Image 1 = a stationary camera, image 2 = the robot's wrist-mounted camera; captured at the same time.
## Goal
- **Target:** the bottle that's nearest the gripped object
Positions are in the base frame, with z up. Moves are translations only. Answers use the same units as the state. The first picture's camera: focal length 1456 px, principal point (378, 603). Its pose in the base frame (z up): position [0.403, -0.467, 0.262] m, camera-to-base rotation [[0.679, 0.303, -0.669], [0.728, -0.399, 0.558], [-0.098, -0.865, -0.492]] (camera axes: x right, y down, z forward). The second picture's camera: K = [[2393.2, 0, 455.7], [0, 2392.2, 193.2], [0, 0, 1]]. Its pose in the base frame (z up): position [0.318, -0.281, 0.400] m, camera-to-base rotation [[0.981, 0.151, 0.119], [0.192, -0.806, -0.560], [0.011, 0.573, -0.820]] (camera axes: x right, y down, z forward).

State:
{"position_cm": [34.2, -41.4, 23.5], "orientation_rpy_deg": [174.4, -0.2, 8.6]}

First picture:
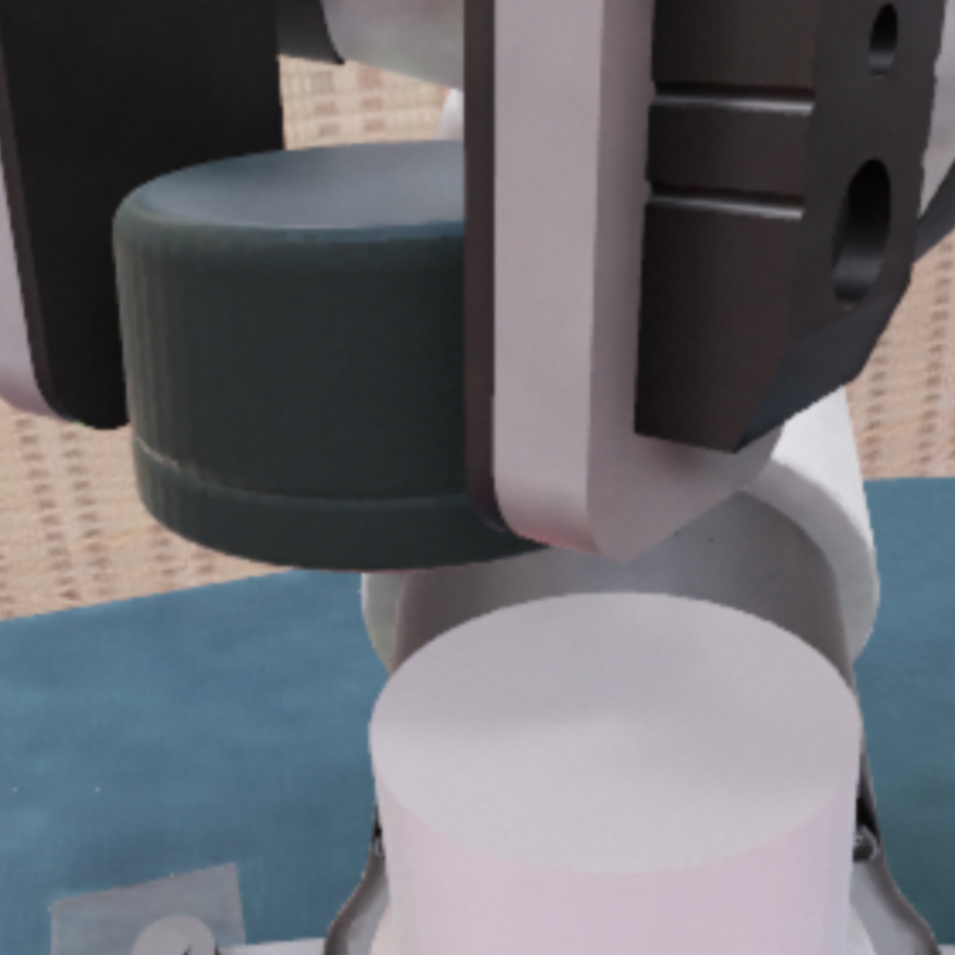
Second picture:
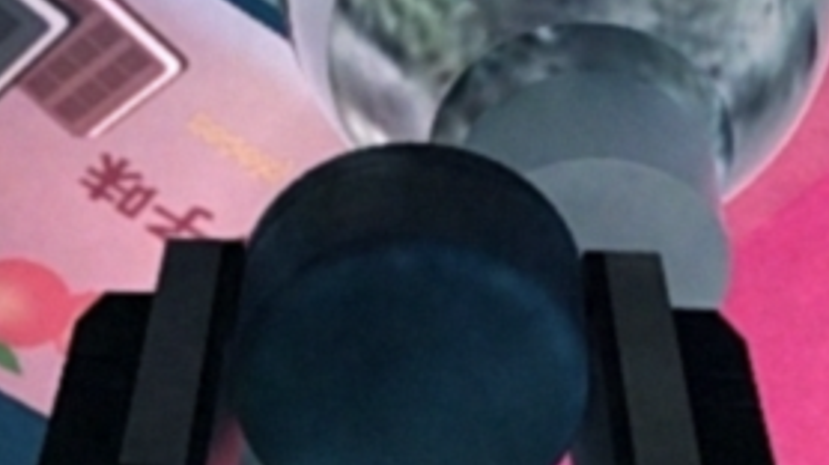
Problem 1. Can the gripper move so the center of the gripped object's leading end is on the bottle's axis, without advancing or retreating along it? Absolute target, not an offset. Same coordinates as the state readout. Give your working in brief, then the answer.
Now at [34.2, -41.4, 23.5]
Move by [1.8, -0.2, 0.0]
x: 34.2 + 1.8 = 36.0
y: -41.4 - 0.2 = -41.6
z: 23.5 + 0.0 = 23.5
Final answer: [36.0, -41.6, 23.5]
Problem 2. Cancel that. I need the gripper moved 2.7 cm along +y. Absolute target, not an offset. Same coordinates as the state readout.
[34.2, -38.7, 23.5]
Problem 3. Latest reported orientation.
[174.4, -0.2, 8.6]
